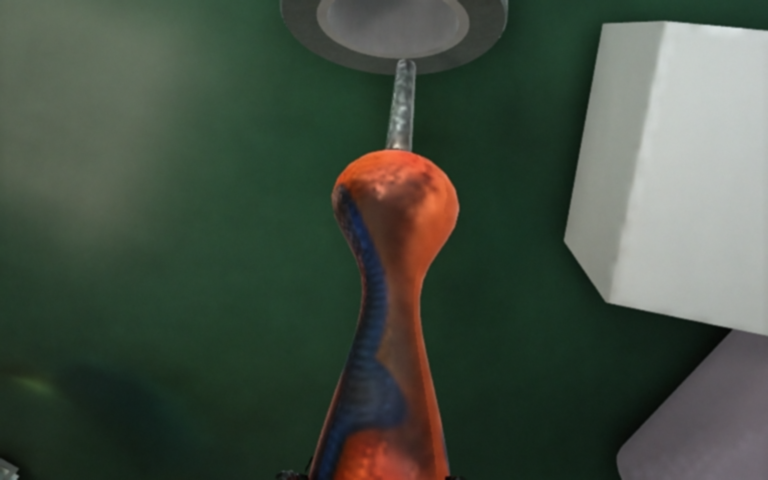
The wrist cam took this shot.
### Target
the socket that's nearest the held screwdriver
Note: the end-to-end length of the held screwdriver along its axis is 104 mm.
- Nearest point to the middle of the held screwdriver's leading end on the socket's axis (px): (390, 56)

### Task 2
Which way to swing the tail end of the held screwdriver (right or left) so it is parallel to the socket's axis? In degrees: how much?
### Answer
0.4° right

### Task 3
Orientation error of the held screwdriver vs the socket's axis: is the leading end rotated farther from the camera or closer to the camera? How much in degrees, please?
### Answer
0.8° closer

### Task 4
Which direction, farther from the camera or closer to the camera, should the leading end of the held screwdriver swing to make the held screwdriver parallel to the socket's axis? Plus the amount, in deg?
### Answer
0.8° farther
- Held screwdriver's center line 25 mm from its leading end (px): (396, 206)

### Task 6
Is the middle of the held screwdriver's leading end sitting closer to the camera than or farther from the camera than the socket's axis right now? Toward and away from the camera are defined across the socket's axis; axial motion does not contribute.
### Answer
Farther

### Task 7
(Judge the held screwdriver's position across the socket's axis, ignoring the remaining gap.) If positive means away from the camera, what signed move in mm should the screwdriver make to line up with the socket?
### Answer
-1.6 mm
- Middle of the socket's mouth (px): (392, 22)
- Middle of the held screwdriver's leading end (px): (406, 62)
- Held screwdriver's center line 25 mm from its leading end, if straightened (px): (398, 206)
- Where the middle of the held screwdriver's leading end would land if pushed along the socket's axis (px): (408, 29)
